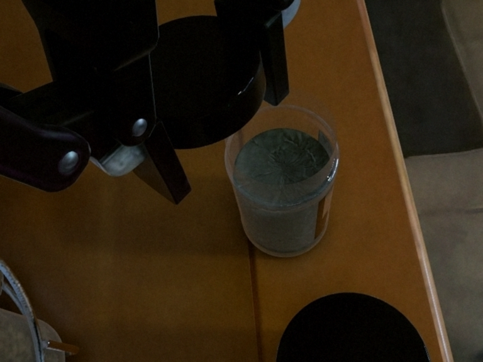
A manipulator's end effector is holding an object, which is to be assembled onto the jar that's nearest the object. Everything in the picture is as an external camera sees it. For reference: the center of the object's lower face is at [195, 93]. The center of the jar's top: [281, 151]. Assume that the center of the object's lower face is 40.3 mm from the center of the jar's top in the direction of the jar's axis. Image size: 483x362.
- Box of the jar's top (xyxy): [224, 103, 338, 204]
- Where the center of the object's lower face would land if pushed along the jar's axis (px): [214, 151]
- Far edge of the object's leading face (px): [190, 46]

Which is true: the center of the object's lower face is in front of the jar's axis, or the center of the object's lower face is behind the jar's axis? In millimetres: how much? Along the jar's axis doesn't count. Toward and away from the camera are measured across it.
5 mm behind
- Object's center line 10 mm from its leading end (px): [187, 69]

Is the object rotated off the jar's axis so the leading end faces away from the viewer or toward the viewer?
Toward

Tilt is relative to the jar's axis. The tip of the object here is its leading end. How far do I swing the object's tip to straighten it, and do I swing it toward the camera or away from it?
11°, away from the camera
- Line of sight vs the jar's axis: 27°
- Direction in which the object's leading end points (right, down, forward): [0.18, 0.56, 0.81]
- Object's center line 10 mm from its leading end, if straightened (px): [189, 74]
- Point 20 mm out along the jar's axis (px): [279, 125]

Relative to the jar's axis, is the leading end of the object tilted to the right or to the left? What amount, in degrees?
3° right
